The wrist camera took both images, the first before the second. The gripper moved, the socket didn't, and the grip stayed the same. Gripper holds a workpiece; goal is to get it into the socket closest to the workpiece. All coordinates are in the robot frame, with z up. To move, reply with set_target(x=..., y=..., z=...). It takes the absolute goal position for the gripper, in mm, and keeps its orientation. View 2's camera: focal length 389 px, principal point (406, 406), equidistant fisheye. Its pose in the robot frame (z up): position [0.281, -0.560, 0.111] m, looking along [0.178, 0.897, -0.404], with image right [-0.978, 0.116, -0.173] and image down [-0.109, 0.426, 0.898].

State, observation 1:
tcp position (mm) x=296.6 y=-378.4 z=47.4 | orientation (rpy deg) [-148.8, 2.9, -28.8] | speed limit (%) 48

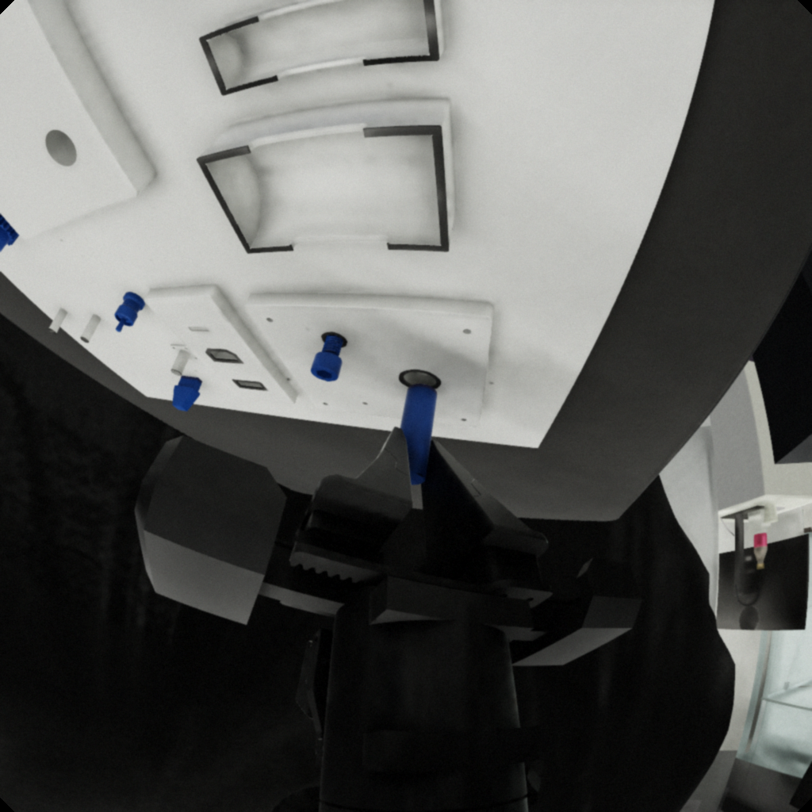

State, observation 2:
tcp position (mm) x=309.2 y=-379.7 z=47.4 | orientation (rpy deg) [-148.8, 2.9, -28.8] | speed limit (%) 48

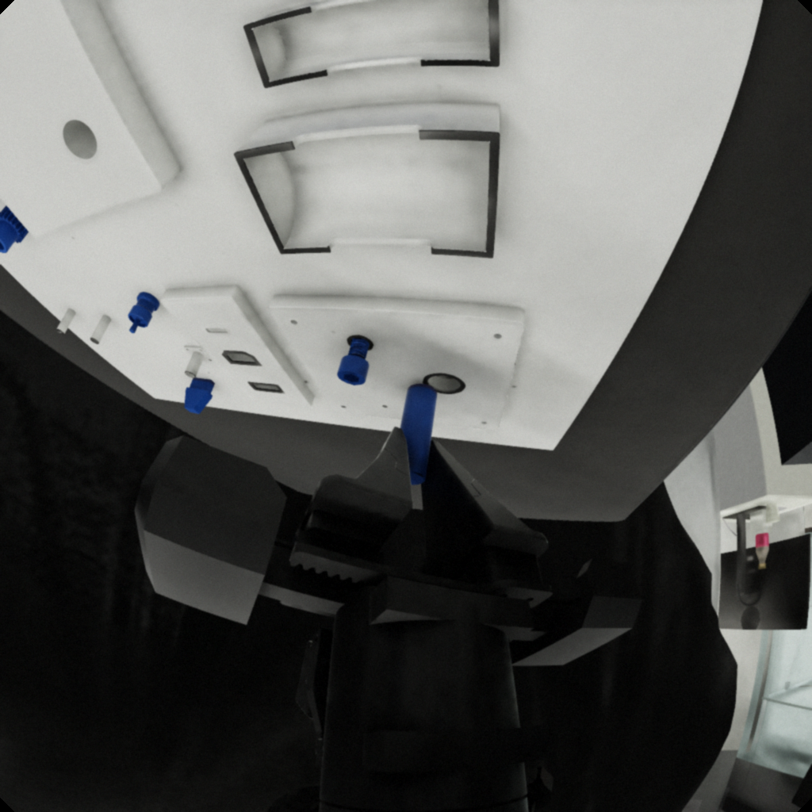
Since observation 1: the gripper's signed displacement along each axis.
x=12.6 y=-1.3 z=0.0
